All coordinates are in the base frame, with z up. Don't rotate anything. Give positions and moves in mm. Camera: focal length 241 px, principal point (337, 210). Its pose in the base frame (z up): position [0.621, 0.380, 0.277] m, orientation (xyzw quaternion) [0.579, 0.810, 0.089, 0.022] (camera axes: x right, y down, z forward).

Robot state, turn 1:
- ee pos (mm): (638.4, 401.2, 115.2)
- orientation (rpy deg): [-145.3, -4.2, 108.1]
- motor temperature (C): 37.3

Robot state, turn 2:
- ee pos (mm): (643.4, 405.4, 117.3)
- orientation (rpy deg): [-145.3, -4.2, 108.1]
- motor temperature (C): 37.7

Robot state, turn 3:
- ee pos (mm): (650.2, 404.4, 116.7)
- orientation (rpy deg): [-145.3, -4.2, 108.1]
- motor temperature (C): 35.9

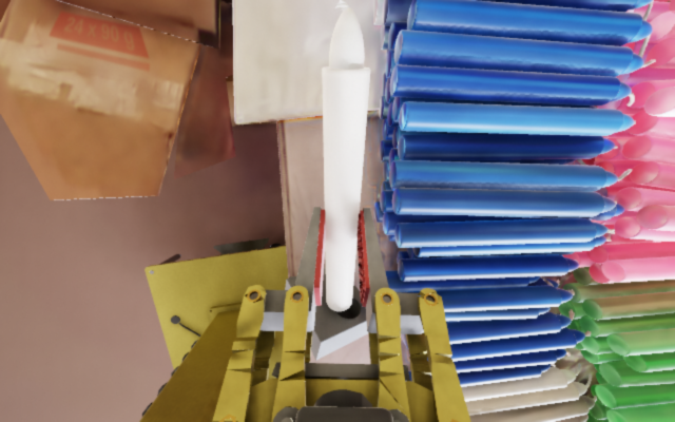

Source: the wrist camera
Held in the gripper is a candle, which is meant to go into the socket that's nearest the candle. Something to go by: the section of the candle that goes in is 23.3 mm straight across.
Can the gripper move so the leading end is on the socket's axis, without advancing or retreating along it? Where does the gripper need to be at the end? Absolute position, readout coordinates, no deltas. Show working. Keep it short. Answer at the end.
Now at (650.2, 404.4, 116.7)
Move by (-1.1, 8.3, 0.4)
x: 650.2 - 1.1 = 649.1
y: 404.4 + 8.3 = 412.7
z: 116.7 + 0.4 = 117.1
Final answer: (649.1, 412.7, 117.1)
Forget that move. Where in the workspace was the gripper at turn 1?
(638.4, 401.2, 115.2)
